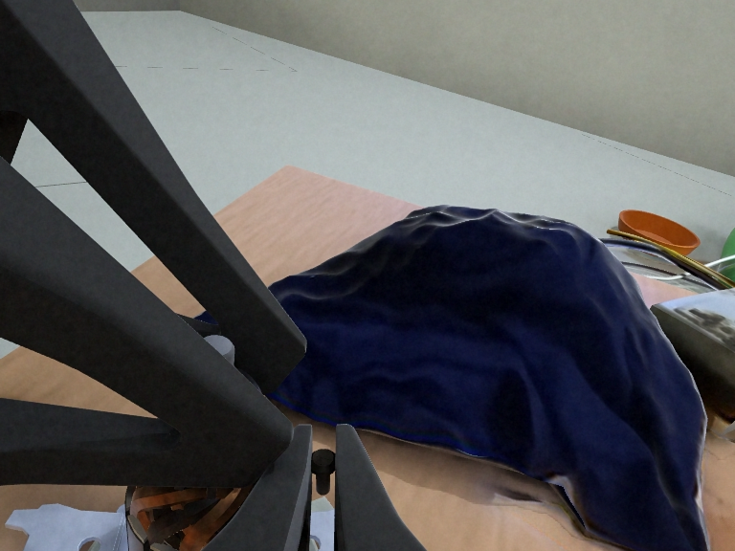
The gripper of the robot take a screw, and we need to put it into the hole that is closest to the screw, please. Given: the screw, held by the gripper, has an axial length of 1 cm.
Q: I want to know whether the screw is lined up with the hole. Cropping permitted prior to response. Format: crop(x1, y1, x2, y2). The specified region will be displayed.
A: crop(240, 411, 380, 551)
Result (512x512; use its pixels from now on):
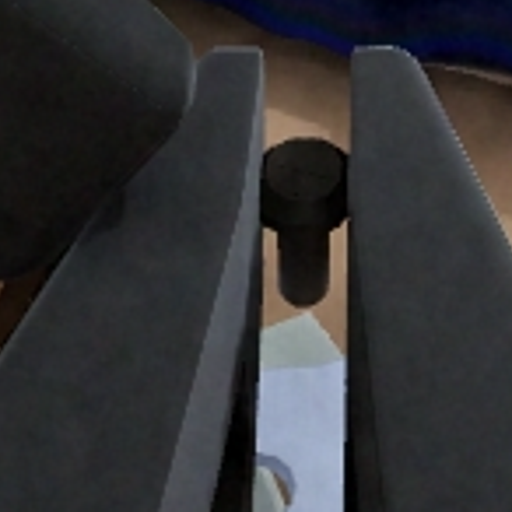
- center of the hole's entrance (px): (259, 486)
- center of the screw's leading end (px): (303, 290)
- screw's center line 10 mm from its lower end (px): (303, 167)
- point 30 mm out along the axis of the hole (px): (334, 162)
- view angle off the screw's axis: 35°
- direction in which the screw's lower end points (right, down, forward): [-0.04, 0.84, 0.54]
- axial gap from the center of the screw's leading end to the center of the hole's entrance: 22.4 mm
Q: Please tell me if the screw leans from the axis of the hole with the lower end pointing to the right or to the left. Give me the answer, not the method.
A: right
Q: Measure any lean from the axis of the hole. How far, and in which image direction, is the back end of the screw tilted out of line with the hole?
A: 8° to the left
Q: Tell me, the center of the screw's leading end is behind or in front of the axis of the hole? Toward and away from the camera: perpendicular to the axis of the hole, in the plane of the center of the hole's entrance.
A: in front
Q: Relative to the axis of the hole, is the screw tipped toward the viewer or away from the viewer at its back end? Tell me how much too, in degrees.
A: toward, 2°
